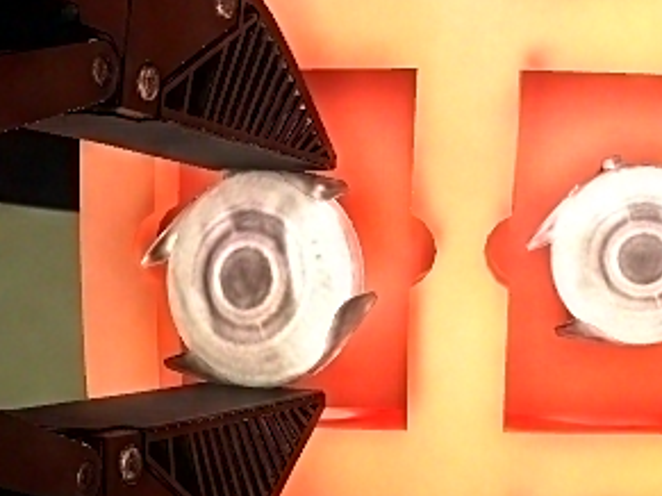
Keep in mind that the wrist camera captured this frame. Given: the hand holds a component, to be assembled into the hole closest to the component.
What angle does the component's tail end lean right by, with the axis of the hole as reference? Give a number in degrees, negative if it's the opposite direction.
-14

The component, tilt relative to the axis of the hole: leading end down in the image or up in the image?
Down

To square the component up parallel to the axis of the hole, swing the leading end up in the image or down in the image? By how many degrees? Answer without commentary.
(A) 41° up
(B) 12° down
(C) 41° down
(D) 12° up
D

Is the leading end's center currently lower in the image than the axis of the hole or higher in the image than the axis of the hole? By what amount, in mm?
0.6 mm lower

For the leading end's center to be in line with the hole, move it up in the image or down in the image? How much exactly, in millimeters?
0.6 mm up

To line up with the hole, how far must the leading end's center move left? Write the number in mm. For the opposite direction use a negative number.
+6.0

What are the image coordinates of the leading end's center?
(272, 279)

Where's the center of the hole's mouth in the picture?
(279, 253)

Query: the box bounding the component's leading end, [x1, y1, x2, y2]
[185, 173, 367, 385]

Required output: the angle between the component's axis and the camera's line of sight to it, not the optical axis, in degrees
30

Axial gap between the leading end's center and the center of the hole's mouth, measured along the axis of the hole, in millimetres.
27.9 mm

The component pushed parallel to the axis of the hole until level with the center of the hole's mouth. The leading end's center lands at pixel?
(304, 255)
